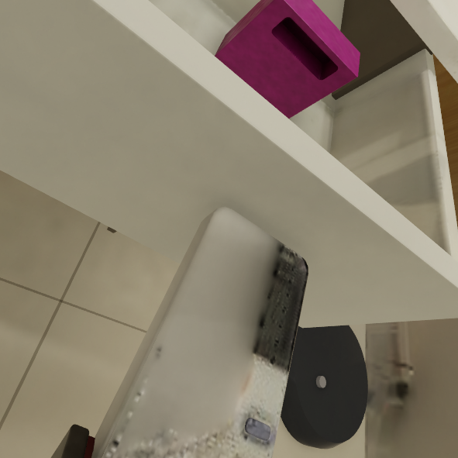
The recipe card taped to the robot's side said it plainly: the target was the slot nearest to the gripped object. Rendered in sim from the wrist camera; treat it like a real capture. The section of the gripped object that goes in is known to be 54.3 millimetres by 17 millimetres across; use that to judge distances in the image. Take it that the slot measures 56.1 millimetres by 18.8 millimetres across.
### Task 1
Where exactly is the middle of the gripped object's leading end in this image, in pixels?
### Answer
[258, 236]

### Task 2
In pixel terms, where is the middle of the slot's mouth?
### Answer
[305, 50]

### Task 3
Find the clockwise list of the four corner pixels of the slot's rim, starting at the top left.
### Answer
[269, 31], [288, 15], [340, 68], [320, 81]

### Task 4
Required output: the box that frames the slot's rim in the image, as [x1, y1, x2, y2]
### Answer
[269, 15, 340, 81]

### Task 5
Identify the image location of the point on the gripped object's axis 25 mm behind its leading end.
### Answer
[242, 284]

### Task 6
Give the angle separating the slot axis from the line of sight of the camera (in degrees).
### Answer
34 degrees

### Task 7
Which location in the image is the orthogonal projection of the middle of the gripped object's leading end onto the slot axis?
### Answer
[257, 236]

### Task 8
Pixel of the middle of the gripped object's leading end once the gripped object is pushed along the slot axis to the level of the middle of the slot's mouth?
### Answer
[306, 49]

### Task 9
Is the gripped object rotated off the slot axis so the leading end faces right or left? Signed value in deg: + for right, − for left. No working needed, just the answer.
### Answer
4

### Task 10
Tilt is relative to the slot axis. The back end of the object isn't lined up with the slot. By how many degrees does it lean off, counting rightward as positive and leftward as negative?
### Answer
-4°

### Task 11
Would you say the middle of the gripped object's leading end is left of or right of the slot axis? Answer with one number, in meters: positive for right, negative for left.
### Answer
0.0004

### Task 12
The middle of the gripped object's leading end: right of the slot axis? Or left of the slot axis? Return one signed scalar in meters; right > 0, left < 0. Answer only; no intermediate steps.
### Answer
0.0004

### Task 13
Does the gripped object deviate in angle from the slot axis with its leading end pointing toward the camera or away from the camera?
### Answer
away

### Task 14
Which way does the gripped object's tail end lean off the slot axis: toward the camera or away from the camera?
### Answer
toward

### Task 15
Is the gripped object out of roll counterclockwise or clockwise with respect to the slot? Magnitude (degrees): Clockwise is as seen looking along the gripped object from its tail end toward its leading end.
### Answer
counterclockwise, 9 degrees

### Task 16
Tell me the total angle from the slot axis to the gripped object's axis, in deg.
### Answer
6 degrees
